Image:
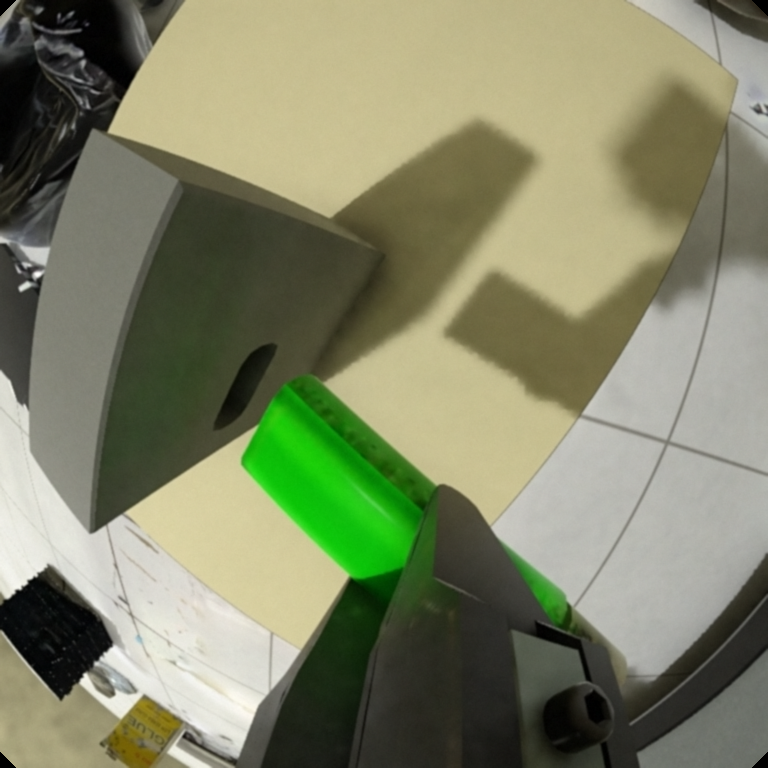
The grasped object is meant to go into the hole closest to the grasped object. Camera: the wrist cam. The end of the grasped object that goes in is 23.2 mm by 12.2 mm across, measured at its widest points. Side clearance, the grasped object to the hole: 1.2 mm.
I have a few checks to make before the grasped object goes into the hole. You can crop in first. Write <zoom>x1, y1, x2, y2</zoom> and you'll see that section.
<zoom>70, 220, 470, 620</zoom>
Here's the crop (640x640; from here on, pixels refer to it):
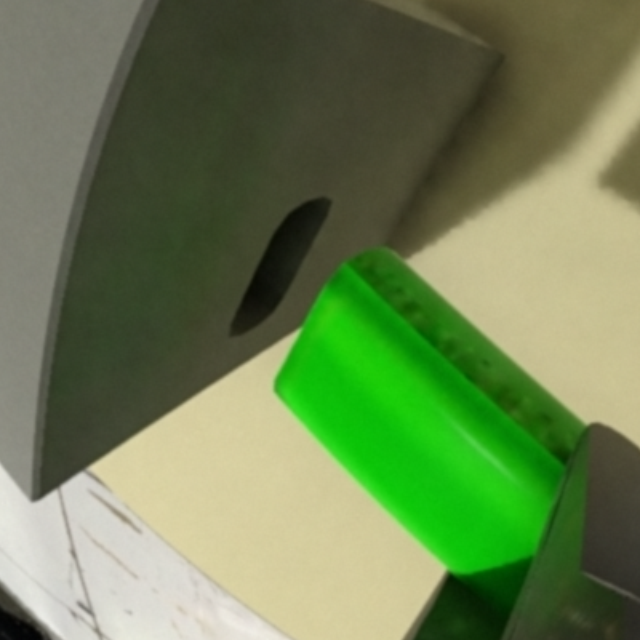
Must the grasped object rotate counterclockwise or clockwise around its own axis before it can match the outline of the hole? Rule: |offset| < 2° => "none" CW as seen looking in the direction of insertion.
none
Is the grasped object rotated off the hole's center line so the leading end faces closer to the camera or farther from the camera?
Farther
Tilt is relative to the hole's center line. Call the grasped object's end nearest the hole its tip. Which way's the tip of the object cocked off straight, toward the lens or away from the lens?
Away
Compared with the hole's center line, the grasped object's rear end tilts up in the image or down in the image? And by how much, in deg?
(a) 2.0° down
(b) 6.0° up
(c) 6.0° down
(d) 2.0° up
c
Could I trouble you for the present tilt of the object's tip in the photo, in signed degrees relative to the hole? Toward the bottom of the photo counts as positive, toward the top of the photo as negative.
-6.0°
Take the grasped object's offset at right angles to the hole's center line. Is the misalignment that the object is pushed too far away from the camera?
No
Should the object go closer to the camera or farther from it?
Farther
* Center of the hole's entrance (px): (279, 269)
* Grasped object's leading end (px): (331, 323)
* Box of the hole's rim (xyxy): [229, 197, 332, 336]
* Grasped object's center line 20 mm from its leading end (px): (452, 441)
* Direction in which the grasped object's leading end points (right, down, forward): [-0.74, -0.64, 0.22]
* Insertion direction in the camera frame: [-0.80, -0.60, 0.05]
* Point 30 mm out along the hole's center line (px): (440, 398)
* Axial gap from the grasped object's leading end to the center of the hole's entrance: 14.2 mm
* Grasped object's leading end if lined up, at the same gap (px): (351, 329)
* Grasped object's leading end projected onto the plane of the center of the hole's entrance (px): (247, 252)
